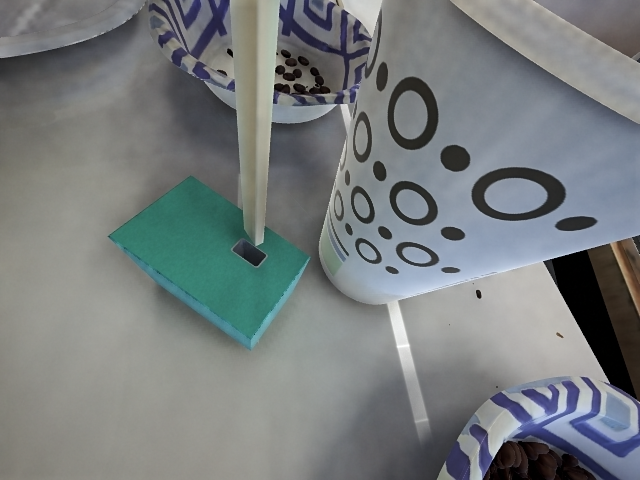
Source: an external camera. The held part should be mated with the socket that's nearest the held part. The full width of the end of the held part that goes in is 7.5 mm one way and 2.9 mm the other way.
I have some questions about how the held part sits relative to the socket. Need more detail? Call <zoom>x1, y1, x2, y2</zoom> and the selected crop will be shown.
<zoom>200, 190, 310, 300</zoom>
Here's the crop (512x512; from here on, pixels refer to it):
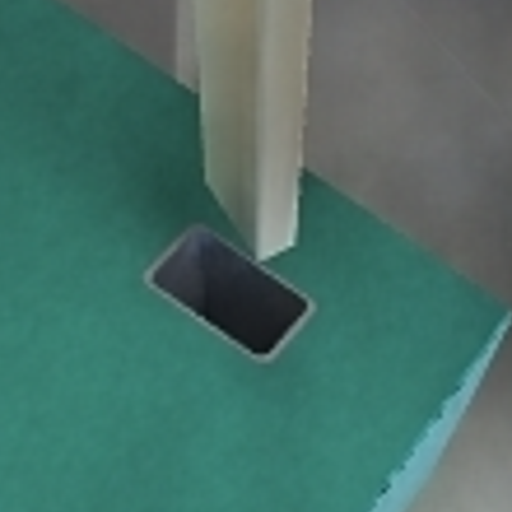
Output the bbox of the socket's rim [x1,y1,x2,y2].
[147, 226, 311, 360]
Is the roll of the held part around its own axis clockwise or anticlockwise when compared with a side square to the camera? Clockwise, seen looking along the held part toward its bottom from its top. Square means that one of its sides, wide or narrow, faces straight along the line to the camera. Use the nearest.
Anticlockwise
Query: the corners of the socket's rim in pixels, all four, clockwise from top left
(198, 226), (311, 303), (263, 360), (147, 279)
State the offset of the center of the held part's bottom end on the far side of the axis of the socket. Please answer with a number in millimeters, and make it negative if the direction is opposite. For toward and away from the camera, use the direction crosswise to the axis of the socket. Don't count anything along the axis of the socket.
2.8
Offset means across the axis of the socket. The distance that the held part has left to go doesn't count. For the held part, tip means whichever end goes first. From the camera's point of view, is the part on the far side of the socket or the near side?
The far side
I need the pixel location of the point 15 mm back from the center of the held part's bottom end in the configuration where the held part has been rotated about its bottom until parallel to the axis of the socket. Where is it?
(252, 82)
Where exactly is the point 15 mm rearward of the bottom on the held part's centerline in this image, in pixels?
(251, 74)
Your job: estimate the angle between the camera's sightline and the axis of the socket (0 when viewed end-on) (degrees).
24 degrees
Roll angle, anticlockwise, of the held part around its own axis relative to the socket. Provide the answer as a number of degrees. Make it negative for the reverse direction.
-22
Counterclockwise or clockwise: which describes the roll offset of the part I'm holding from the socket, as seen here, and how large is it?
Clockwise, 22°.
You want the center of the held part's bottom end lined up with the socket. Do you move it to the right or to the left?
Left
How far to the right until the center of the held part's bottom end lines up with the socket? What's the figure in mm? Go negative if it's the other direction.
-1.2
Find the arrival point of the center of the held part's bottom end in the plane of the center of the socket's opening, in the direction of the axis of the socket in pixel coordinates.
(248, 255)
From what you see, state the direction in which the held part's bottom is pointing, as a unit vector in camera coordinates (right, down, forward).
[-0.23, 0.48, 0.85]
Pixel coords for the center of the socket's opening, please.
(230, 291)
